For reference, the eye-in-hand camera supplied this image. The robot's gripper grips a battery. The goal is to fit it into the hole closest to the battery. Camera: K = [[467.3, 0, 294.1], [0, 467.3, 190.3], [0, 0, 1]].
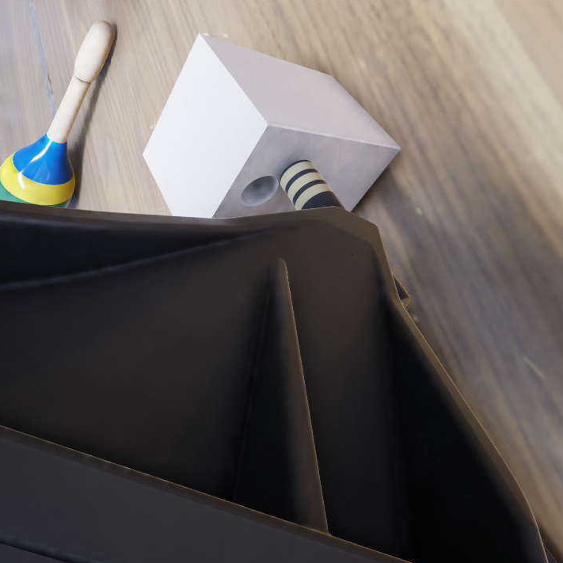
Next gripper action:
Move the battery 11 mm left. Then guide it straight in.
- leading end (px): (294,170)
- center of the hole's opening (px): (259,191)
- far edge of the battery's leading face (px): (299,179)
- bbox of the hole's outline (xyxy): [240, 175, 278, 206]
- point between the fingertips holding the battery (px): (338,236)
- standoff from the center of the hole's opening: 1 mm
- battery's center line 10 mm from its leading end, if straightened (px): (313,196)
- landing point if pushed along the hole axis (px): (292,167)
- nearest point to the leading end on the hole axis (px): (261,194)
